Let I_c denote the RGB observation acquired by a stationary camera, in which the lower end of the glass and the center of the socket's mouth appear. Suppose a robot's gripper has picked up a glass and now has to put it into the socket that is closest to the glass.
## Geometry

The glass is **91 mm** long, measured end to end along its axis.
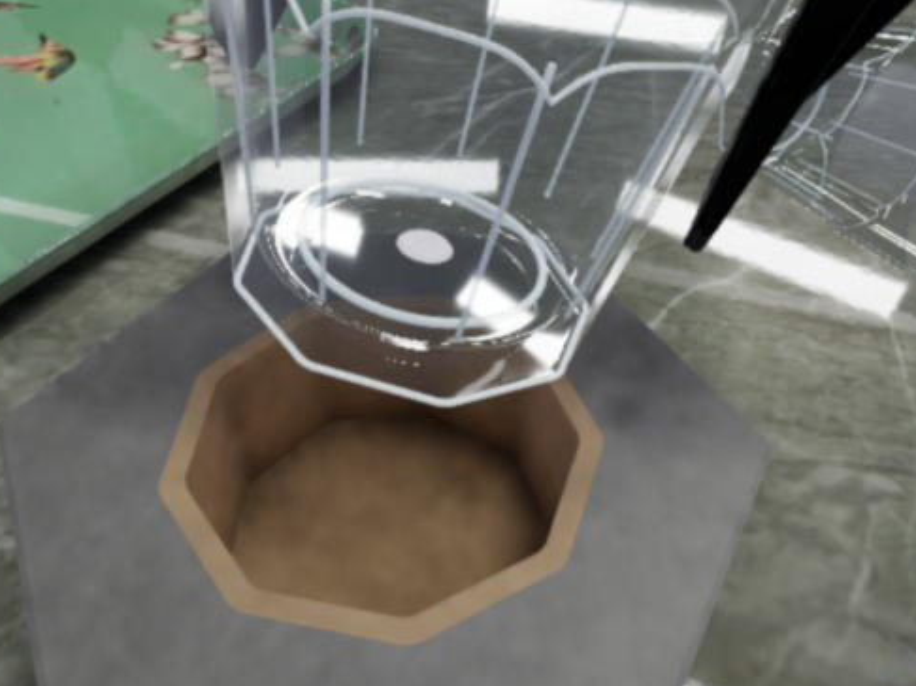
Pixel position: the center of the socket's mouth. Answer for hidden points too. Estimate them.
[385, 433]
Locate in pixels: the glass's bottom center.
[417, 282]
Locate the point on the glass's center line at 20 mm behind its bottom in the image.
[438, 184]
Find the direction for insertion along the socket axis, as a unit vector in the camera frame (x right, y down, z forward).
[-0.02, 0.70, 0.71]
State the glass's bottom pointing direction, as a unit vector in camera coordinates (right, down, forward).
[-0.21, 0.74, 0.64]
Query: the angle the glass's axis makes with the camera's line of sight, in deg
55
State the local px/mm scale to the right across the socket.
5.4
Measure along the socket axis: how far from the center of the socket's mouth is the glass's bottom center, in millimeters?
22.9 mm
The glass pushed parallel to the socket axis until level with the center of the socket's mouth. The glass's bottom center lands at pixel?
[418, 369]
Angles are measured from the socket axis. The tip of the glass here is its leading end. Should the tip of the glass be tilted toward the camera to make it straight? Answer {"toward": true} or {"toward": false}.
{"toward": false}
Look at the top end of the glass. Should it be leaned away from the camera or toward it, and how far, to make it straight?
Toward the camera, 4 degrees
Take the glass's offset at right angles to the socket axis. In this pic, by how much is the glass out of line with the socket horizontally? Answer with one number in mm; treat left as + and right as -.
-6.9 mm
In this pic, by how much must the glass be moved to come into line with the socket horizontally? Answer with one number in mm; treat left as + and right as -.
+6.9 mm
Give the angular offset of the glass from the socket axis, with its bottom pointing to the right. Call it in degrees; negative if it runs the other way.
-11
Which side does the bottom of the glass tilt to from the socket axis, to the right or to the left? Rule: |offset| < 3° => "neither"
left
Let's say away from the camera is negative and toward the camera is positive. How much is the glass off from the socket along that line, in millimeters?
-16.0 mm
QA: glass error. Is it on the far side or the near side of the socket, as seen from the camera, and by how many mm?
Far side, 16.0 mm
